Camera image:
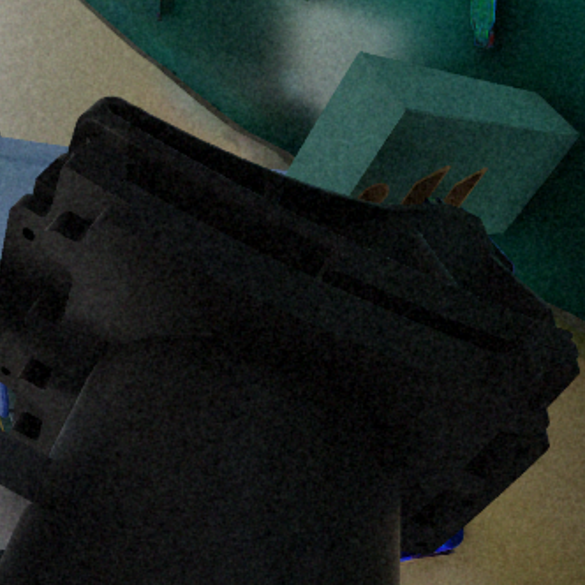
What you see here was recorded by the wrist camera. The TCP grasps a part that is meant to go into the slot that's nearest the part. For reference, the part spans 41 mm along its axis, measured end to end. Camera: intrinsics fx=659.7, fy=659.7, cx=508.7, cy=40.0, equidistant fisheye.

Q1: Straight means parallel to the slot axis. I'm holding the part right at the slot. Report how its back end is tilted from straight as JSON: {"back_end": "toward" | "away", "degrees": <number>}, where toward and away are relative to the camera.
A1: {"back_end": "toward", "degrees": 5}
